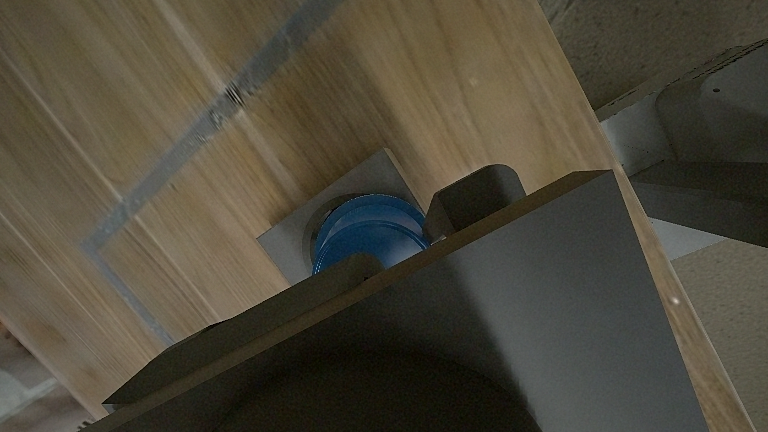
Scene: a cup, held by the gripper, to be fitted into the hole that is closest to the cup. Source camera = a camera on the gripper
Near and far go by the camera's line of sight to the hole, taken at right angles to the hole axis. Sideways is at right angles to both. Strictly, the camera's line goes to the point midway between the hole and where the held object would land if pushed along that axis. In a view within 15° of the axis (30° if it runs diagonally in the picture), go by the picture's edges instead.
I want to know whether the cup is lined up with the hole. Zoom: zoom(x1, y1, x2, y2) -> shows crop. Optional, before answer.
zoom(300, 50, 590, 340)
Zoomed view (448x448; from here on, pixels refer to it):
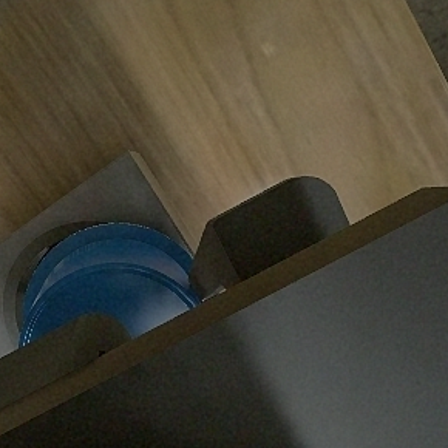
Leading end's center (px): (118,315)
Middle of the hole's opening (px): (94,319)
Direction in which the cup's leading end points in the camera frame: [-0.02, -0.14, 0.99]
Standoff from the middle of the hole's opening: 11.1 mm
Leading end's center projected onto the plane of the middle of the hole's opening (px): (123,306)
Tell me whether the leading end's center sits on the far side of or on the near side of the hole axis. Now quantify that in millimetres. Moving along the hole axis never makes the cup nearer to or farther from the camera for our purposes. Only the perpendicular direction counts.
Near side, 13.4 mm
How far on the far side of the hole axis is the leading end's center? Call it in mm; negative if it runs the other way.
-13.4
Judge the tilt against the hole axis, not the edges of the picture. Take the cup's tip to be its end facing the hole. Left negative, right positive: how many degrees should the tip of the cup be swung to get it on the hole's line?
6°
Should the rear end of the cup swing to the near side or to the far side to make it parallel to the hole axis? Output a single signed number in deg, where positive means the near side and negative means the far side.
-11
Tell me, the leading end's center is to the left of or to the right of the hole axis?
Right
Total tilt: 12 deg
